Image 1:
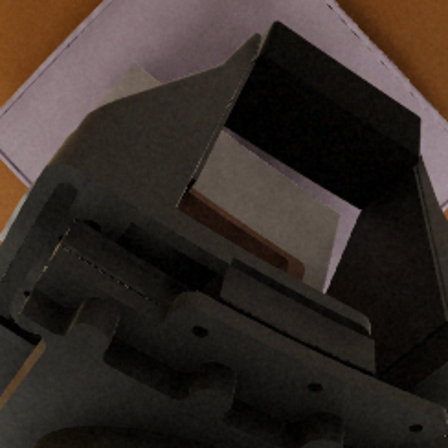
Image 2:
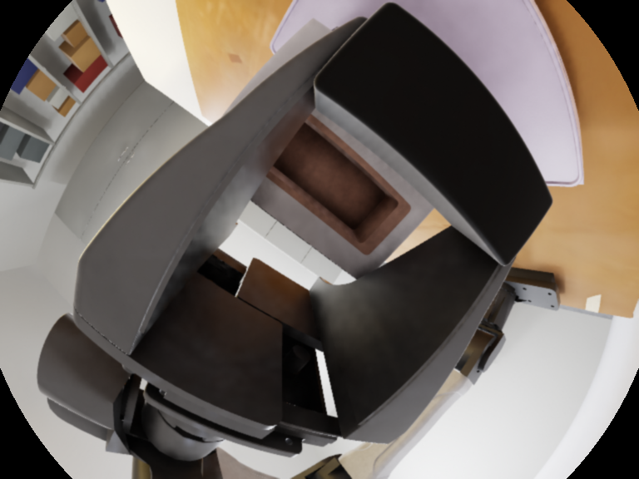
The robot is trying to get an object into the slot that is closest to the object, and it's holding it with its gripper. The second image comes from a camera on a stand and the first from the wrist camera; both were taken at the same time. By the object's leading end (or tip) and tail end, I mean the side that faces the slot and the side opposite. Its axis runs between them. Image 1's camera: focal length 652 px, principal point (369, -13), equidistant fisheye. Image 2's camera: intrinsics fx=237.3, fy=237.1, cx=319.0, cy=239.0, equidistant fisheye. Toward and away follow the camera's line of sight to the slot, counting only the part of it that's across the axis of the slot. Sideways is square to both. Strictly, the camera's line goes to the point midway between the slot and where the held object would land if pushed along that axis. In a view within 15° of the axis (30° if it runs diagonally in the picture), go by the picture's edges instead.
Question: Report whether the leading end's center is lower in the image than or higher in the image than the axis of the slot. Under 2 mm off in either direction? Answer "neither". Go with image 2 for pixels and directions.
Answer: higher
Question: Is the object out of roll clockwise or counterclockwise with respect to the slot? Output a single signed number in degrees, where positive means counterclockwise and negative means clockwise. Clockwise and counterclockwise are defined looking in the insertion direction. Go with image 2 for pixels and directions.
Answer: 4
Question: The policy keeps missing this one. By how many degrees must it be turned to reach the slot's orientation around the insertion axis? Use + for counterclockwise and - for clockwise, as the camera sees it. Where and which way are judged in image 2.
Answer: -4°
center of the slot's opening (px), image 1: (204, 237)
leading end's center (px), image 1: (294, 145)
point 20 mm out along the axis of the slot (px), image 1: (242, 200)
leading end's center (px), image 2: (416, 141)
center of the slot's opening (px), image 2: (329, 179)
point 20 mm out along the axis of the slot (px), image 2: (337, 189)
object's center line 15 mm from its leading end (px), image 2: (446, 143)
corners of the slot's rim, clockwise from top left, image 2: (292, 107), (400, 203), (361, 244), (252, 157)
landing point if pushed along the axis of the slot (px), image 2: (383, 142)
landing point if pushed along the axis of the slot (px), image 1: (242, 195)
